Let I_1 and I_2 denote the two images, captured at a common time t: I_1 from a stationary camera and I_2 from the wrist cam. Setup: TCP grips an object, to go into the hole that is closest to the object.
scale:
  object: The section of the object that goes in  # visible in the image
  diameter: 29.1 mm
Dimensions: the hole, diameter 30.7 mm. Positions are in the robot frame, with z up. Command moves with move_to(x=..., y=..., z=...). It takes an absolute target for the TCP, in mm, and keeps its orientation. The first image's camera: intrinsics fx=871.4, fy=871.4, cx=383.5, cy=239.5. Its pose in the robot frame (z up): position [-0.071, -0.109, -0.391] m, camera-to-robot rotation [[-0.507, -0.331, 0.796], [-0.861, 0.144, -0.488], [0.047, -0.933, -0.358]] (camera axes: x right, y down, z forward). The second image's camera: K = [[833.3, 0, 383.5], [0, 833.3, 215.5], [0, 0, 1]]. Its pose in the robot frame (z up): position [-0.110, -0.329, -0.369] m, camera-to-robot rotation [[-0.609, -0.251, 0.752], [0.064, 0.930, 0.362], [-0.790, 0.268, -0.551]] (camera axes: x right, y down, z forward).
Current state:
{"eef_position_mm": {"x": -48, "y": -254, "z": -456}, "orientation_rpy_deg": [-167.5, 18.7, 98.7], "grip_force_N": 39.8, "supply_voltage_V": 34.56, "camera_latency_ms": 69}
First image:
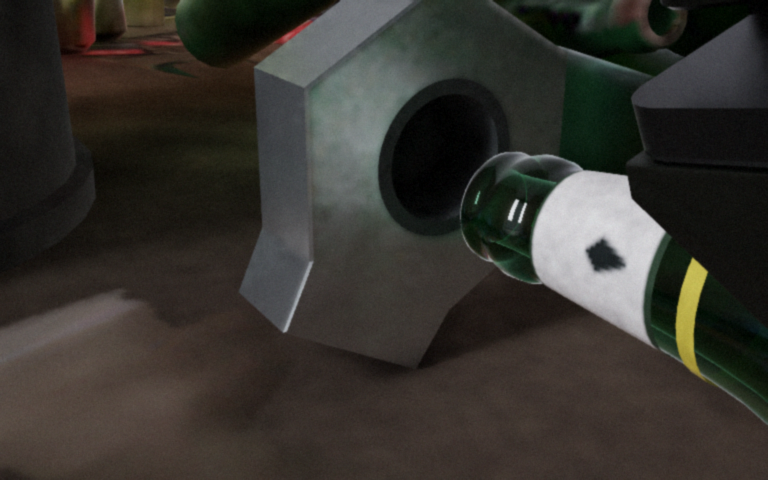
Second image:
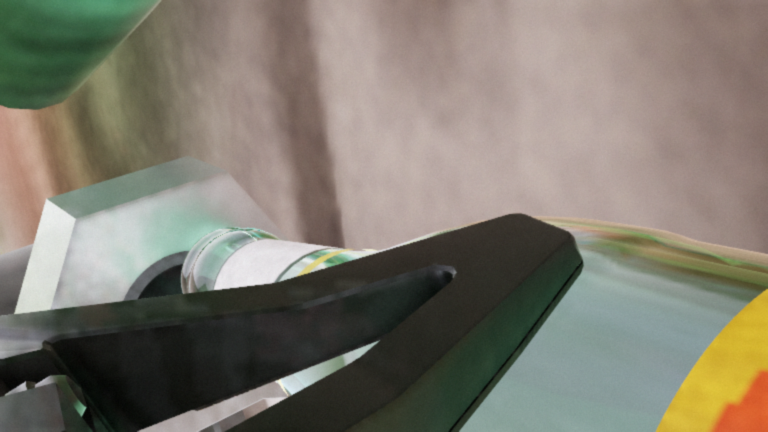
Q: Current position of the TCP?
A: {"x": -48, "y": -254, "z": -456}
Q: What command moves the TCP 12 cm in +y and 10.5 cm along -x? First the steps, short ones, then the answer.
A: Now at {"x": -48, "y": -254, "z": -456}
Move by {"x": -105, "y": 120, "z": 0}
x: -48 - 105 = -153
y: -254 + 120 = -134
z: -456 + 0 = -456
Final answer: move_to(x=-153, y=-134, z=-456)
